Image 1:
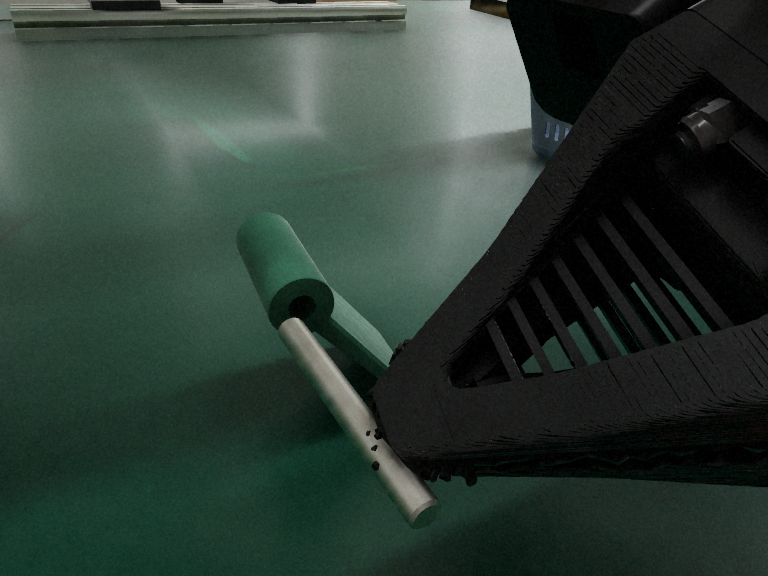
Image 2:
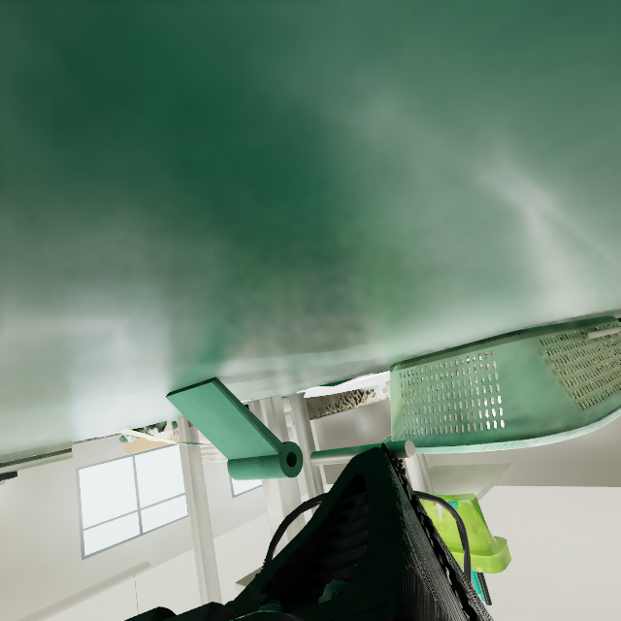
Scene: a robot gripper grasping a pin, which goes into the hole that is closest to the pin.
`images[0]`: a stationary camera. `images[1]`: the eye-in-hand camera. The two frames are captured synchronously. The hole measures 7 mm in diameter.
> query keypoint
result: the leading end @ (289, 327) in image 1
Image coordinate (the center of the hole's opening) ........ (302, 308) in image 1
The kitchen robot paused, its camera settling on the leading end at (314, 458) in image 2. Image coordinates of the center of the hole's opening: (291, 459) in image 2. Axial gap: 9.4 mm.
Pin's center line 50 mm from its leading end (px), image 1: (409, 493)
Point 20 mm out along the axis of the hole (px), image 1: (328, 356)
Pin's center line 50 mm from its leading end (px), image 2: (400, 449)
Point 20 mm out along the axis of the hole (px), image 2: (323, 456)
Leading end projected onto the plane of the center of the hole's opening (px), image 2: (299, 459)
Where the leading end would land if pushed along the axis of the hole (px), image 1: (279, 306)
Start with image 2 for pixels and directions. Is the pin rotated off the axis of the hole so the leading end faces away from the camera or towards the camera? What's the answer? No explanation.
Away
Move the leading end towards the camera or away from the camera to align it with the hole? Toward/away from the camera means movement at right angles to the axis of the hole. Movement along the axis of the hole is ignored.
Towards
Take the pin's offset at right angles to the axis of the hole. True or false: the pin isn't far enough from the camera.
False
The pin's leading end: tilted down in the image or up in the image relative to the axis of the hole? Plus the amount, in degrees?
Down, 1°
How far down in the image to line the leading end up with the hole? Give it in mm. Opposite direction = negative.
-0.5
